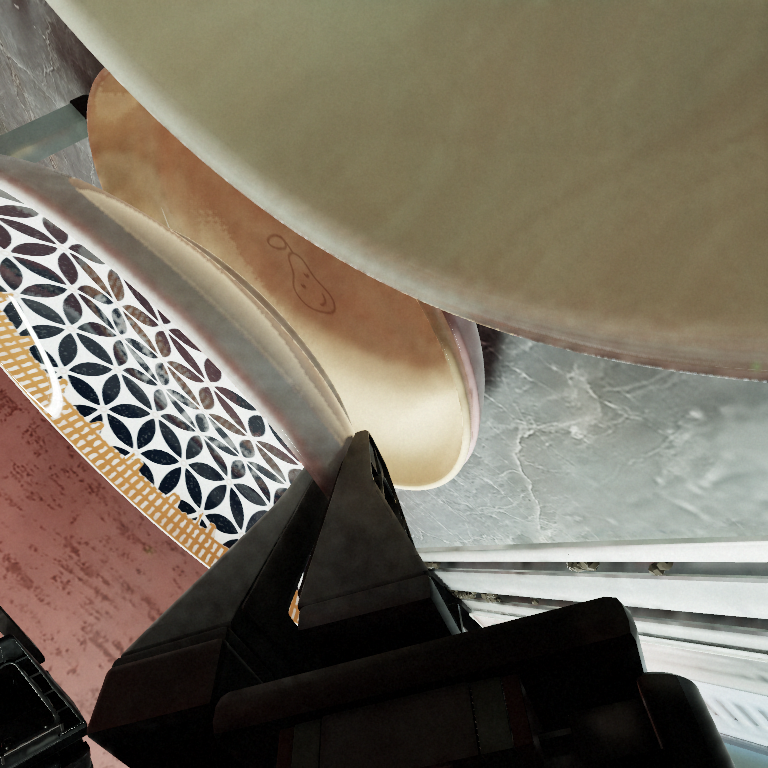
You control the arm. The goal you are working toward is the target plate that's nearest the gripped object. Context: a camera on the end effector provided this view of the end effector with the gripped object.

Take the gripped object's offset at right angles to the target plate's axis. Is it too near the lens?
Yes
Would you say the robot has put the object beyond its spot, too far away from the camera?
No
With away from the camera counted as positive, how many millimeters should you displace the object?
10.8 mm
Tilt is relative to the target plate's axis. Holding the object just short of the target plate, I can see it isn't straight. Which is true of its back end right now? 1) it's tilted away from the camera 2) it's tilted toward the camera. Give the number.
2
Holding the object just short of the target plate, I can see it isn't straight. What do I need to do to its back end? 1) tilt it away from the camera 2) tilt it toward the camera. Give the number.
1
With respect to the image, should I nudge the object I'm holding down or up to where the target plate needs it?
up
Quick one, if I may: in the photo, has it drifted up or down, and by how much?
Down, 5.2 mm
